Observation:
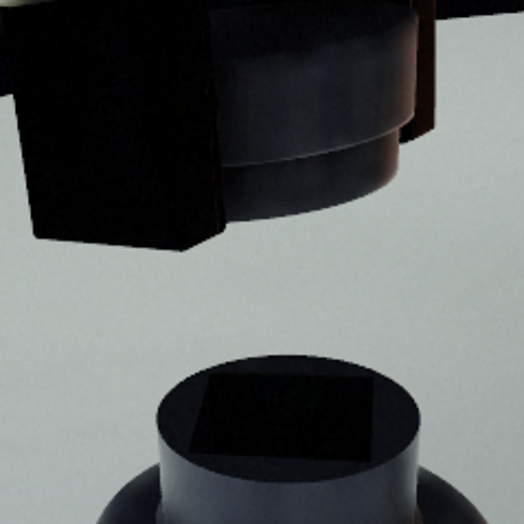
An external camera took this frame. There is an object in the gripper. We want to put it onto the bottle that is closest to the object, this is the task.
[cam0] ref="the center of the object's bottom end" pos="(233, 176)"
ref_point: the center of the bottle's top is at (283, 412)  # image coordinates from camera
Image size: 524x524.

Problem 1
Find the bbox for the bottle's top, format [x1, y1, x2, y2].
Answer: [157, 354, 419, 482]
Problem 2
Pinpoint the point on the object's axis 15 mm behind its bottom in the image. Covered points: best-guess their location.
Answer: (229, 47)
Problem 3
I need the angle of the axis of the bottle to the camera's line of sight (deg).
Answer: 59 degrees
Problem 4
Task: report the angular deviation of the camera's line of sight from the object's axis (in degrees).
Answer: 75 degrees
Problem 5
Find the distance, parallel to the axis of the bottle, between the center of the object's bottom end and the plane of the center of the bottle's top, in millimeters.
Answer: 30.1 mm
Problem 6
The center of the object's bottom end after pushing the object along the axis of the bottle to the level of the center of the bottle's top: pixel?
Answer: (240, 394)
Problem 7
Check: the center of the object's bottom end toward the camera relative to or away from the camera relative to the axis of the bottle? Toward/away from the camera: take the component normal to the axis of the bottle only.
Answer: Away
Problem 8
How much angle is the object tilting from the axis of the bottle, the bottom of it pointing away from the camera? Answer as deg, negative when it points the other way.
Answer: -3
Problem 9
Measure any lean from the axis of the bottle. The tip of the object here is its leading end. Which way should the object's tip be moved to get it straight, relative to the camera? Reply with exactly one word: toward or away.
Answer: away
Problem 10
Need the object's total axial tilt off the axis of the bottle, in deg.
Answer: 3 degrees
